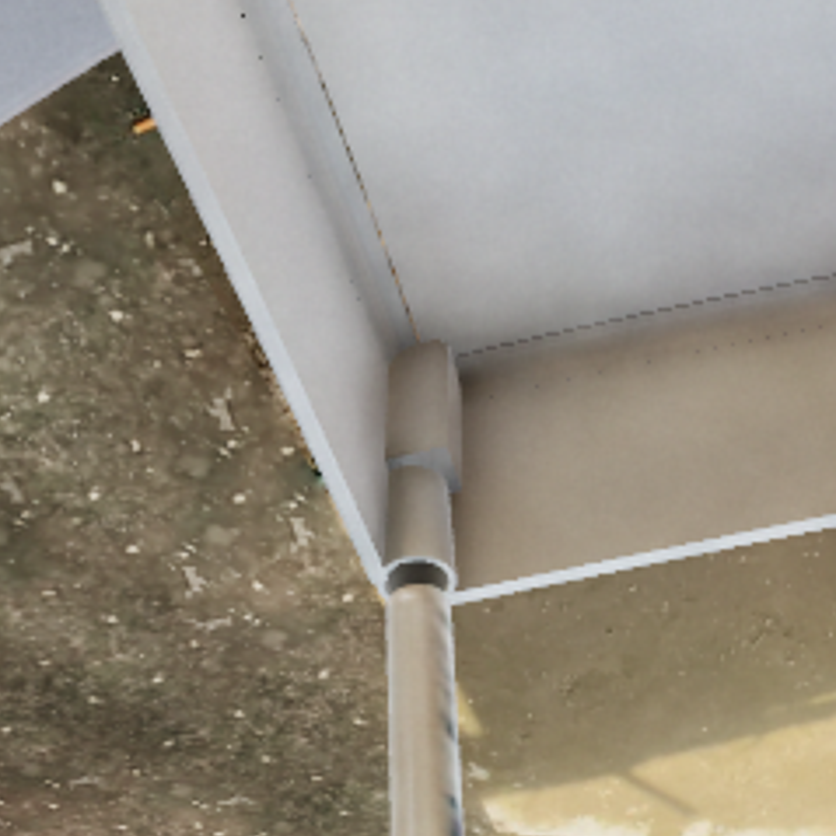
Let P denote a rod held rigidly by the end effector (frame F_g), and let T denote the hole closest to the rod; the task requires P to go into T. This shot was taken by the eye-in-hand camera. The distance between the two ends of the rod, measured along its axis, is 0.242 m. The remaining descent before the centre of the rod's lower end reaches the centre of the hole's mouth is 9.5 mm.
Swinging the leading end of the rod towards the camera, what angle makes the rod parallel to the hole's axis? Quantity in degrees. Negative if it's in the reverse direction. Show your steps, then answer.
Leading end at (418, 603)
50 mm back along its center line: (426, 801)
If it were straight, that would be at (428, 793)
The difference has a component of 8.7 px away from the camera
At about 2.71 px/mm, that's 8.7 / 2.71 = 3.2 mm
Its rear end leans asin(3.2 / 50) = 4° that way, so its leading end points towards the camera
Answer: -4

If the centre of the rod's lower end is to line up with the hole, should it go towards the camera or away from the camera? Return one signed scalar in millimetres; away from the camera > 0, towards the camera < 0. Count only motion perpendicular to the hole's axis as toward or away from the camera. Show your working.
Leading end at (418, 603), hole at (416, 583)
Gap along the axis ≈ 9.5 mm
Pushed straight in, it lands at (416, 572)
Its miss has a component of 11.3 px towards the camera
Scale that way ≈ 2.96 px/mm
Offset = 11.3 / 2.96 = 3.8 mm
Answer: 3.8
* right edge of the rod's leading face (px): (450, 602)
